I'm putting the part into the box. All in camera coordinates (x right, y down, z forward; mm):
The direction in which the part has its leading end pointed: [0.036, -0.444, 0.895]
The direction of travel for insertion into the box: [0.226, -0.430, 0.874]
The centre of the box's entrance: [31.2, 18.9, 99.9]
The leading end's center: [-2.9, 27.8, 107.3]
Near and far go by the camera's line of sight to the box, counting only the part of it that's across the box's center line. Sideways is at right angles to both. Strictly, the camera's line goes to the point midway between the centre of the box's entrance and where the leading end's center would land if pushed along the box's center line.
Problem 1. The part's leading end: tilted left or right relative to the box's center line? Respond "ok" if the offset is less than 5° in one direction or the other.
Left
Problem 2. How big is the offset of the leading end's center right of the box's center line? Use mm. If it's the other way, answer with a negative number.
-32.9
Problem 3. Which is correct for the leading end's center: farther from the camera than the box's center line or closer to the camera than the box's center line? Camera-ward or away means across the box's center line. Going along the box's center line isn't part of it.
Farther
